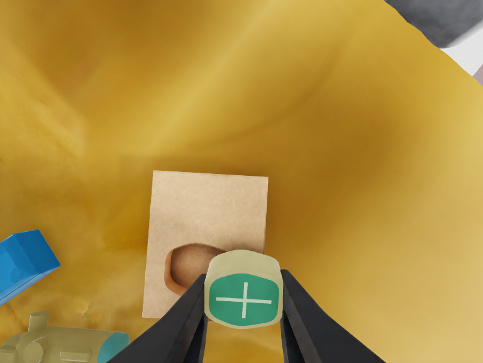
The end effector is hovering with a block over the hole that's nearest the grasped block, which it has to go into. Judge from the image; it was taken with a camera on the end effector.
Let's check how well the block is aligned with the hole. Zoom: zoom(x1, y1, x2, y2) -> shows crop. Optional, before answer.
zoom(130, 103, 390, 363)
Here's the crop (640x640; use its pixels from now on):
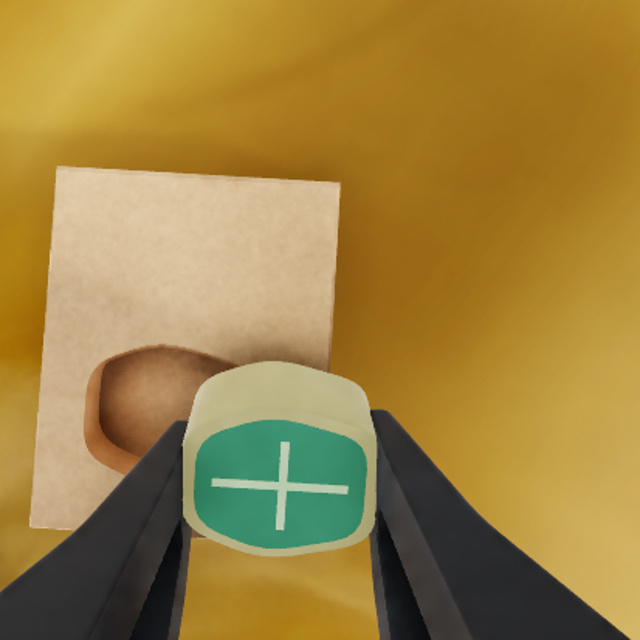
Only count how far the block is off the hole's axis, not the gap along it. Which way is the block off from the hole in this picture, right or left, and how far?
Right, 19.8 mm
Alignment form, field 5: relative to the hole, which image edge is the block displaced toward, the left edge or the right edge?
Right edge
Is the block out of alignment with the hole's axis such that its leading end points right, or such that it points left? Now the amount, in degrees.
left, 3°
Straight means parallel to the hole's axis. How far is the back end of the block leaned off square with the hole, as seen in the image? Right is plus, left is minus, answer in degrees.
3°
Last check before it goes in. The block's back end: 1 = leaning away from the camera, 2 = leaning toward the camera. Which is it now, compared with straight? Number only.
1
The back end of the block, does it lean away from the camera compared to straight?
Yes
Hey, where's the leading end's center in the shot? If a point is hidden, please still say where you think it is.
(279, 429)
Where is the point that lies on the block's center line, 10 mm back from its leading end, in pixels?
(279, 462)
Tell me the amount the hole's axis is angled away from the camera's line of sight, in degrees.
19°
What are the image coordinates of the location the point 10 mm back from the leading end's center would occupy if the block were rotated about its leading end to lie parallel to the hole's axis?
(279, 449)
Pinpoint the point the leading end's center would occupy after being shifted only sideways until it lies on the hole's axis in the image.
(160, 427)
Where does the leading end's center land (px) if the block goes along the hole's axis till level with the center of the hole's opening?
(279, 416)
